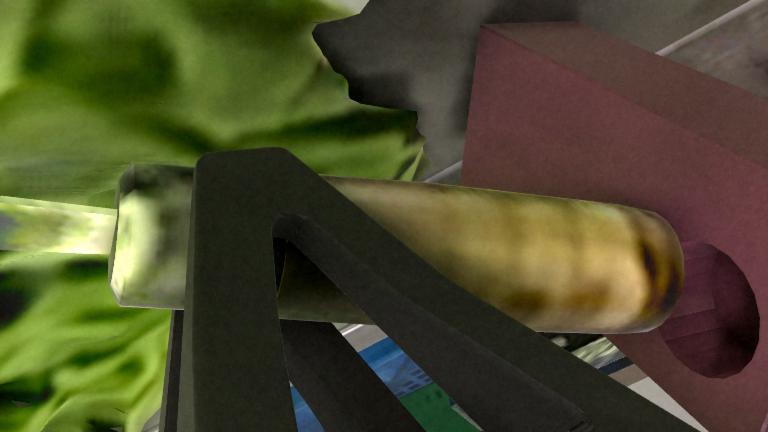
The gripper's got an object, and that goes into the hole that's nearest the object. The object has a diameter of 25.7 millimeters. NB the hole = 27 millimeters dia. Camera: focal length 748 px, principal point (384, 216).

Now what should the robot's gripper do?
Swing the object's rear end 12 deg toward the bottom of the picture and 4 deg further from the camera, pivoting on its leading end. Move the object 9.7 mm toward the bottom of the picture and 6.9 mm nearer to the camera. Then push it straight in.
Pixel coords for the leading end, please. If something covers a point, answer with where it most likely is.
(645, 271)
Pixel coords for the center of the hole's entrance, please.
(700, 309)
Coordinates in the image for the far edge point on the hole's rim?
(654, 317)
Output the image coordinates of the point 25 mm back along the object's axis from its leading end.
(543, 263)
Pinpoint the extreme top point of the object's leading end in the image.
(638, 215)
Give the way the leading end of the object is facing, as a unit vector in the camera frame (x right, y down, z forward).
[0.92, 0.09, 0.39]
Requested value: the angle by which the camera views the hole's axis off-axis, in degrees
46
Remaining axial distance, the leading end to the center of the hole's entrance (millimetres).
4.8 mm
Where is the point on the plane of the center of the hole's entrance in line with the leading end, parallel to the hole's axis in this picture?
(663, 267)
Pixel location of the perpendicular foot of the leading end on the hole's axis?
(682, 313)
